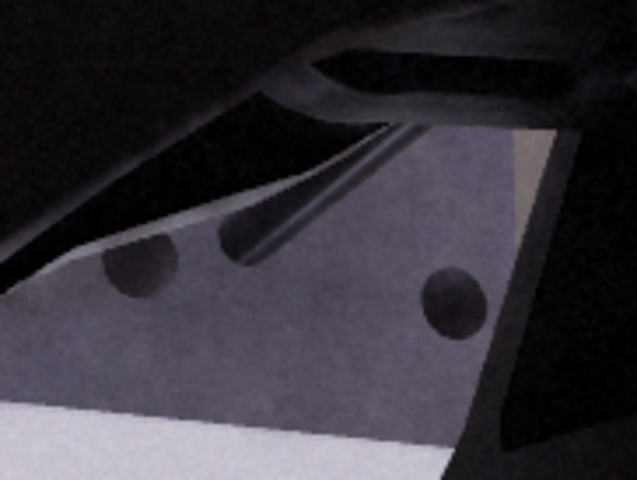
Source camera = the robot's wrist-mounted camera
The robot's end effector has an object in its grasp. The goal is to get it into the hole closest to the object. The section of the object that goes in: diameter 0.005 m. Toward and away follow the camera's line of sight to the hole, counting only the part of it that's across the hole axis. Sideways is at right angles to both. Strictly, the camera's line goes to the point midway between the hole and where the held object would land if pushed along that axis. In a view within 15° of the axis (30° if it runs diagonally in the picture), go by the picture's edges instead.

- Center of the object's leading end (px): (242, 239)
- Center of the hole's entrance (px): (140, 259)
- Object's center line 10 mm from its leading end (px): (296, 194)
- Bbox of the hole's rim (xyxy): [101, 220, 178, 299]
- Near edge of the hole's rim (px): (111, 284)
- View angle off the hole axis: 30°
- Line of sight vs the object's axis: 28°
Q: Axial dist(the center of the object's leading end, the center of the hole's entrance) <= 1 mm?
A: No
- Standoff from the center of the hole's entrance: 0.46 cm
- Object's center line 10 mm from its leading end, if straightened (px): (303, 188)
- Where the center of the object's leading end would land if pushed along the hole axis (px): (216, 262)
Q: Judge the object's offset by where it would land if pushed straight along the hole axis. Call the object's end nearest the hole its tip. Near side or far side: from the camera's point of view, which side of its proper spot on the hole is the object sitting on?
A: Far side
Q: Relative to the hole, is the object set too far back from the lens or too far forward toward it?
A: Too far back from the lens, 4.5 mm.
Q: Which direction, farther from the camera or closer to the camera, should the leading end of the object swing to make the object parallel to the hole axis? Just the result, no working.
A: Closer
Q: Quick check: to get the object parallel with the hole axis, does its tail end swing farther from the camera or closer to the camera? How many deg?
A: 4° farther
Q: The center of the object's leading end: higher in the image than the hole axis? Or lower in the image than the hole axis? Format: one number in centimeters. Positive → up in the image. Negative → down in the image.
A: -0.39
